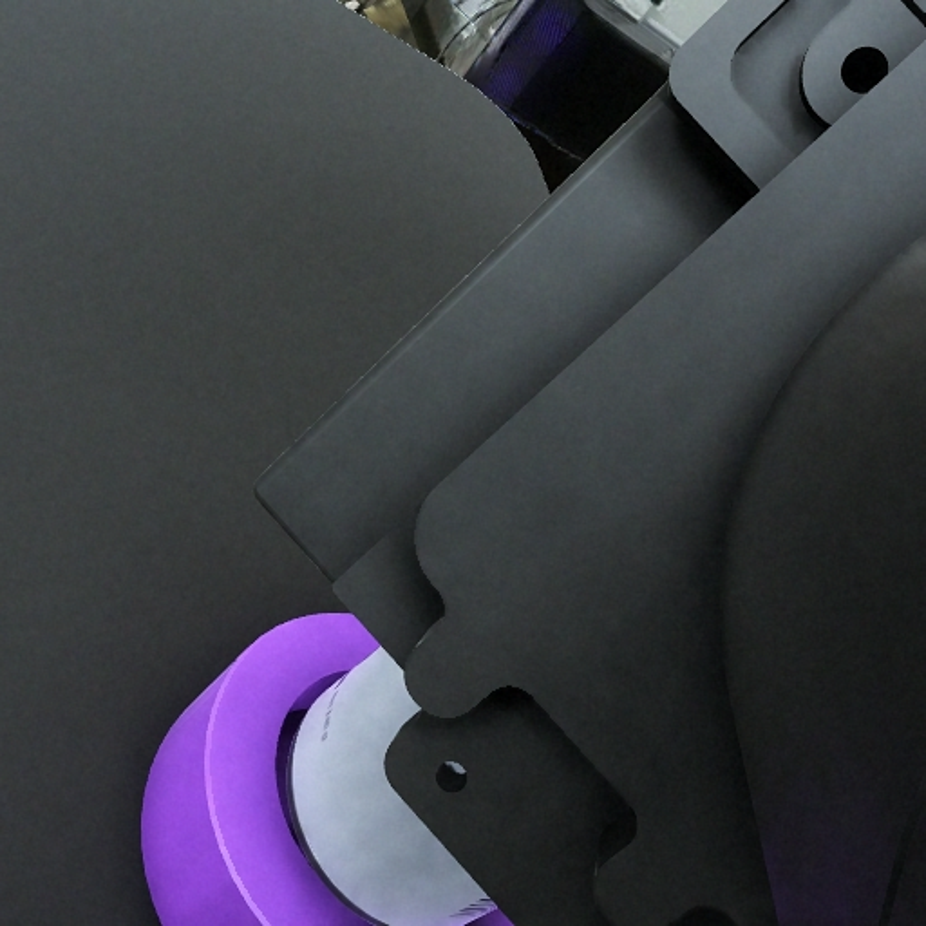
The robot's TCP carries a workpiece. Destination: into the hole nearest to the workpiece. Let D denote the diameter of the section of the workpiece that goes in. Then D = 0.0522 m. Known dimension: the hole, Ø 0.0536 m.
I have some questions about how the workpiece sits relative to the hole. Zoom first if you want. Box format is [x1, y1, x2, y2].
[170, 476, 620, 926]
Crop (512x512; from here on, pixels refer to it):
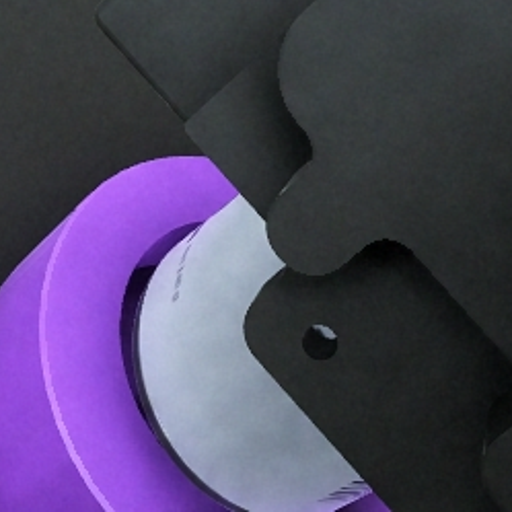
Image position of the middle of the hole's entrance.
(251, 354)
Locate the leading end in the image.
(256, 371)
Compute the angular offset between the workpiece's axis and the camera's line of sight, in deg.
42
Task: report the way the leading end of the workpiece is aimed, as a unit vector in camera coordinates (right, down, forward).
[-0.61, 0.57, 0.55]
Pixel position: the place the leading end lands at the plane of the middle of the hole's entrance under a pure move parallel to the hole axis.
(247, 378)
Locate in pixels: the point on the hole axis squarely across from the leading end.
(260, 347)
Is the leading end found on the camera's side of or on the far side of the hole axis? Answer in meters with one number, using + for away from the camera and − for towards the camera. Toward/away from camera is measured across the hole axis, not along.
-0.0038
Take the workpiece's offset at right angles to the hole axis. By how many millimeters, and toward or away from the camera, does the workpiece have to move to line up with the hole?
3.8 mm away from the camera.
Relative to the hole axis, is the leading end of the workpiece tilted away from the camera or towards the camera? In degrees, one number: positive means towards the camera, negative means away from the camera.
1
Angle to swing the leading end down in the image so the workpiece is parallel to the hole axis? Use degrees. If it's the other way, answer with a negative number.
1
